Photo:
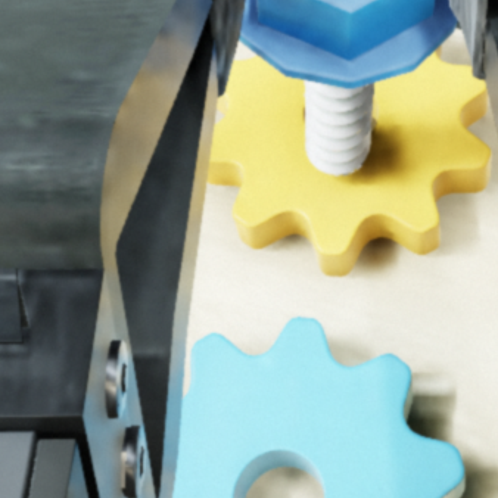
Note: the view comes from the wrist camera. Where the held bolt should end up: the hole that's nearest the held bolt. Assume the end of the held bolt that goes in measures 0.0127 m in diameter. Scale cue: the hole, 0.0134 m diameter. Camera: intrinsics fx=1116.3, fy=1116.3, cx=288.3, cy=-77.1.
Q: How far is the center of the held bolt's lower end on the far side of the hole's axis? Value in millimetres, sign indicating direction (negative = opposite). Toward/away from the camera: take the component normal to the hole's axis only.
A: -7.9

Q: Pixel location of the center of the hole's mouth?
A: x=340, y=112

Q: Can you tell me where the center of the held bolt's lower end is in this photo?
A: x=338, y=147

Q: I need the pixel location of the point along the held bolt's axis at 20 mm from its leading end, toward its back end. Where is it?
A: x=339, y=85

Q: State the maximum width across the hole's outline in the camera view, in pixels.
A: 75 px

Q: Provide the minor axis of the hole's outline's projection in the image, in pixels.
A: 65 px

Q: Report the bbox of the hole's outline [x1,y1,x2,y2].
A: [303, 80, 378, 145]

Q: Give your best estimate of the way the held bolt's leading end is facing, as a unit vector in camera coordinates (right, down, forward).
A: [0.02, 0.65, 0.76]

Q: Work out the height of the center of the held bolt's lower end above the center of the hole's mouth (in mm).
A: 1.7 mm

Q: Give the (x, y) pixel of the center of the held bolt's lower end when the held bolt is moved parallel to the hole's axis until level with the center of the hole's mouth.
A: x=338, y=151
